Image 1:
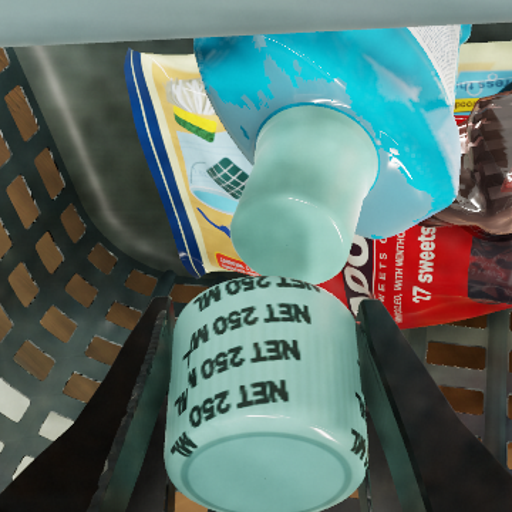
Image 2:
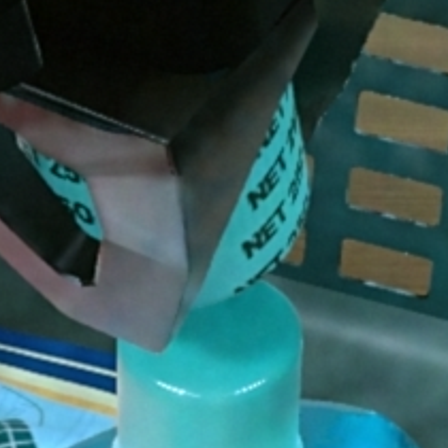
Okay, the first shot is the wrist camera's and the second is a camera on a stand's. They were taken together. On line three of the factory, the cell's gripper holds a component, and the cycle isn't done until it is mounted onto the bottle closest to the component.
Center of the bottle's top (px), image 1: [287, 245]
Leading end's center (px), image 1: [265, 333]
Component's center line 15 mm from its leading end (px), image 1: [265, 404]
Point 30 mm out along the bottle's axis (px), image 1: [247, 365]
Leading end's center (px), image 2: [178, 207]
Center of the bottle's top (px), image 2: [210, 326]
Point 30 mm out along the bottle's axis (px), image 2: [213, 150]
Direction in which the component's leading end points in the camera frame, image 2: [0.03, 0.66, 0.75]
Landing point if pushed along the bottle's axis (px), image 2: [177, 314]
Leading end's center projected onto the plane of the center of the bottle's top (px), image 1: [288, 263]
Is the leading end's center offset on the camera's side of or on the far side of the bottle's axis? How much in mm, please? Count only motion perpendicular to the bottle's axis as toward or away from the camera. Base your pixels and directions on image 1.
4.7 mm to the far side
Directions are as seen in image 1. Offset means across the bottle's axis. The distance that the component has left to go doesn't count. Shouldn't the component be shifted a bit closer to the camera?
Yes
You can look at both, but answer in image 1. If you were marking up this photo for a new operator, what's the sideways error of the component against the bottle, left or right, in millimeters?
Right, 1.3 mm
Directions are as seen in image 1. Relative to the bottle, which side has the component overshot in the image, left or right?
Right
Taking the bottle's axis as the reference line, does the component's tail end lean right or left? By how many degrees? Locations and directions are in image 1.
14 deg right
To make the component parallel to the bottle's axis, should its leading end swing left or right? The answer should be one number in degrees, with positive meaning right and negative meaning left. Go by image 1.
14
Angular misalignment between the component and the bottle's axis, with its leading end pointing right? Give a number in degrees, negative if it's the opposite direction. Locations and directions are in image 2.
8
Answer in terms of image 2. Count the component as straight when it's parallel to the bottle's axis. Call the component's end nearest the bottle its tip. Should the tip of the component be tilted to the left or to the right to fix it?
The tip should be tilted to the left.
